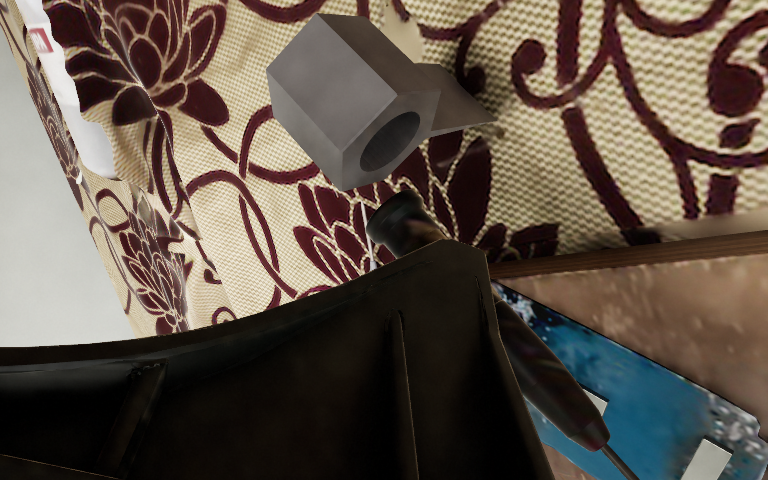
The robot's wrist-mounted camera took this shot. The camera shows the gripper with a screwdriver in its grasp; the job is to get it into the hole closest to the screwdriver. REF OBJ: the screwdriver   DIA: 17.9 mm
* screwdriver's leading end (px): [389, 210]
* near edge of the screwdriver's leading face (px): [380, 204]
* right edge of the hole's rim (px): [419, 115]
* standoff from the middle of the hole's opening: 13.0 mm
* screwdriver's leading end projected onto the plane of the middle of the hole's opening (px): [360, 178]
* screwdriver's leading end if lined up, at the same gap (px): [421, 174]
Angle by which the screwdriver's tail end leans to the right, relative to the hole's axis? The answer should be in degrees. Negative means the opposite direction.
0
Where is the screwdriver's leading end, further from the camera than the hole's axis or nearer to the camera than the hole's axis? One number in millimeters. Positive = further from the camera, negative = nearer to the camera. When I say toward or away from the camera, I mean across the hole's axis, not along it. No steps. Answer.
3.6
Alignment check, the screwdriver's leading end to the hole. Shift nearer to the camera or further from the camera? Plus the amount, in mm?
3.6 mm nearer
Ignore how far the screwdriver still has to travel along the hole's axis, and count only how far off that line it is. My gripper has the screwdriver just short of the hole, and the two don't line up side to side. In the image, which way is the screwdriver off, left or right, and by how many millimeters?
Left, 13.0 mm
